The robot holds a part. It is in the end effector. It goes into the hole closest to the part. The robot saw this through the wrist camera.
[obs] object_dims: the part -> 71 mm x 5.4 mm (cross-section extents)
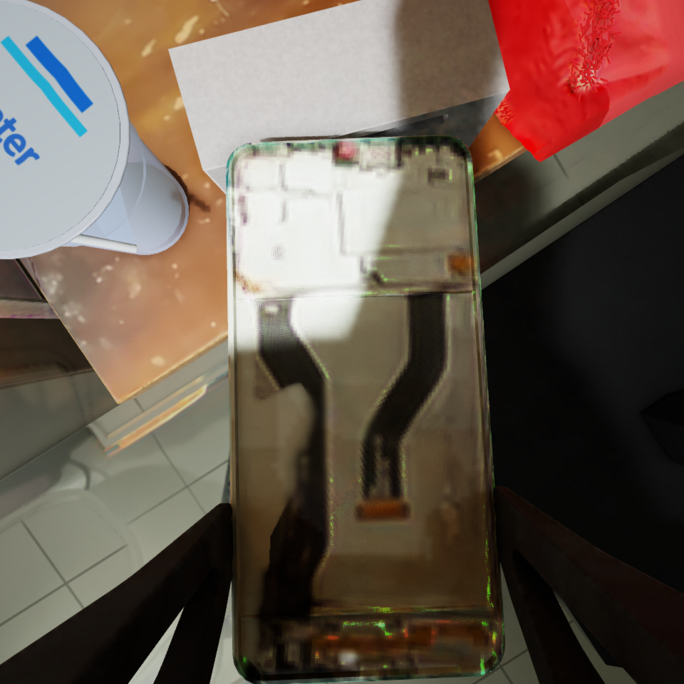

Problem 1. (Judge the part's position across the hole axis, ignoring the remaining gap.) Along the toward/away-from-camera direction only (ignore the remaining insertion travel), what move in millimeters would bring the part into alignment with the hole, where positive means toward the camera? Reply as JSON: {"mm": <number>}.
{"mm": -22}
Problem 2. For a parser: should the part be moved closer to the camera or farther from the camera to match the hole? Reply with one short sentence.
It should be moved farther from the camera.
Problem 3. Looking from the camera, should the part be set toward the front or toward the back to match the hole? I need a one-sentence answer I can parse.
It should be set toward the back.
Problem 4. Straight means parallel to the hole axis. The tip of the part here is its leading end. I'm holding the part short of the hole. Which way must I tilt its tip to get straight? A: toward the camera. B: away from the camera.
A
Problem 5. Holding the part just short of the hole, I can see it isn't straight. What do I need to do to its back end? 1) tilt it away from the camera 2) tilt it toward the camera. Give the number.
1
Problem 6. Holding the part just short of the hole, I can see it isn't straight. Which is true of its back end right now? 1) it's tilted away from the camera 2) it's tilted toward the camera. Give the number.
2
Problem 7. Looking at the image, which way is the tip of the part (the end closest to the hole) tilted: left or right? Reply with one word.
right
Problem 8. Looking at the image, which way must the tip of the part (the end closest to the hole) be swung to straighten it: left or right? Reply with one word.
left
